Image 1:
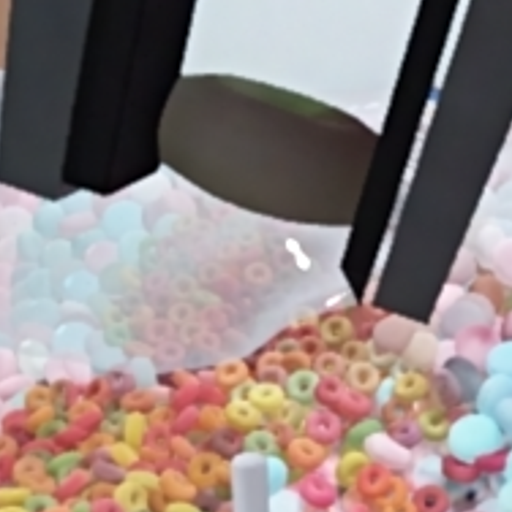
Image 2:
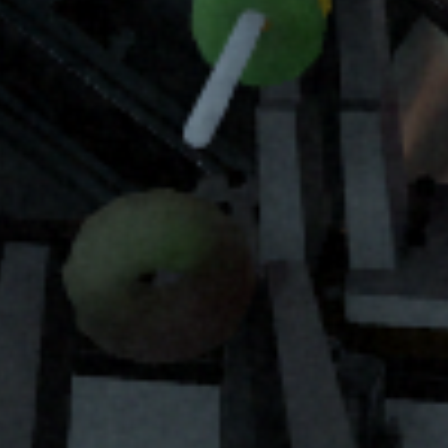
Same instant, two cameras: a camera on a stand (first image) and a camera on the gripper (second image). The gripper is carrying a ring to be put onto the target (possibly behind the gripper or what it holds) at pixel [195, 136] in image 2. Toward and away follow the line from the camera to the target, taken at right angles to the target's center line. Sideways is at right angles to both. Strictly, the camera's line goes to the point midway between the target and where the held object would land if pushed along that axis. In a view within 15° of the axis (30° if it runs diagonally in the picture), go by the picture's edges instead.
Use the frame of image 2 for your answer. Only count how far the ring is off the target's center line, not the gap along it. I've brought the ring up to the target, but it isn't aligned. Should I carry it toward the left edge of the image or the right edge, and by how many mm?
The left edge, 2.0 mm
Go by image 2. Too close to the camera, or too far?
Too close.
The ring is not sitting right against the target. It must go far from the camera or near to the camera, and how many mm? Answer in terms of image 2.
Far from the camera, by 0.9 mm.
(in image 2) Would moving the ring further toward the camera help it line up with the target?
No
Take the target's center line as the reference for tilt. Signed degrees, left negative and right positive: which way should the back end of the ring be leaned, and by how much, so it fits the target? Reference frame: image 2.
-17°
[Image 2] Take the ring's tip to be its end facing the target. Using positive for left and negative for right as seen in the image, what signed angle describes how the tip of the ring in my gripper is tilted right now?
17°
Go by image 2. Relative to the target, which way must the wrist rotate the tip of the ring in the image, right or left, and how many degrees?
Right, 17 degrees
